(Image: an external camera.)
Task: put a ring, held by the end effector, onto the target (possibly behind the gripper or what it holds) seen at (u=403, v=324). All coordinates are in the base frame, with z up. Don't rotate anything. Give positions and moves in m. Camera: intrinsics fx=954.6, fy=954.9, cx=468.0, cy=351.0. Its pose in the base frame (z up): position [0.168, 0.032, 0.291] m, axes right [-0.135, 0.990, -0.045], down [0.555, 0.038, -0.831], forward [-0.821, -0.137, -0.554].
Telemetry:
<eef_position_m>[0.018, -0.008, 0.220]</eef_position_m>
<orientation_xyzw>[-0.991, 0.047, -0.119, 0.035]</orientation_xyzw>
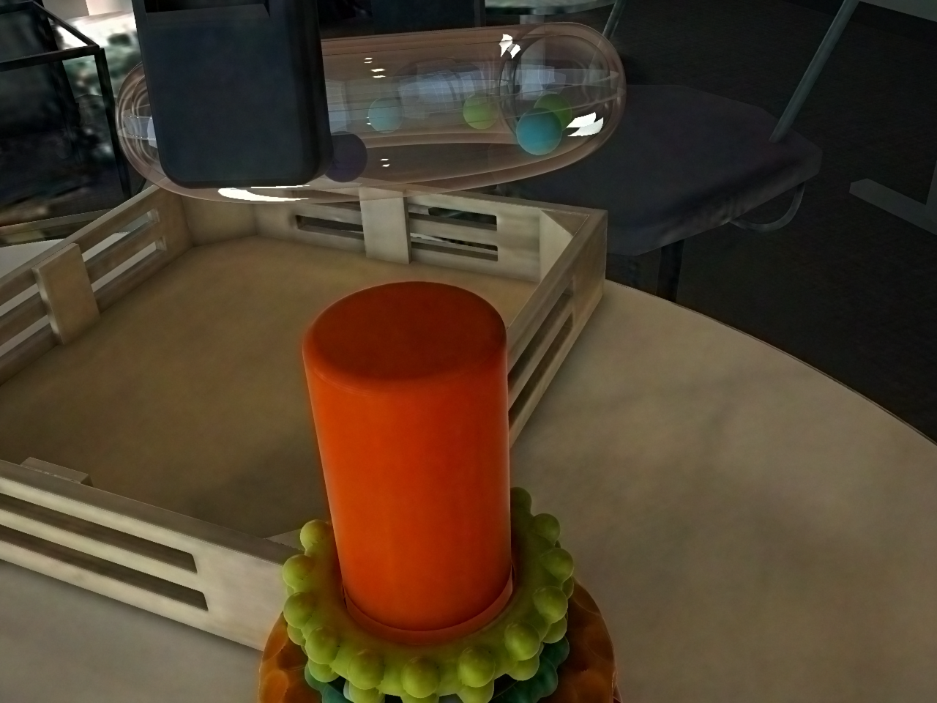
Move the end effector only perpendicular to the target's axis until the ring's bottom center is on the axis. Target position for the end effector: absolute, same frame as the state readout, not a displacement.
[0.016, -0.008, 0.220]

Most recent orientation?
[-0.991, 0.047, -0.119, 0.035]

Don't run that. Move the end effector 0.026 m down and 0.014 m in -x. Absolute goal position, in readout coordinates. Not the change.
[0.004, -0.008, 0.194]
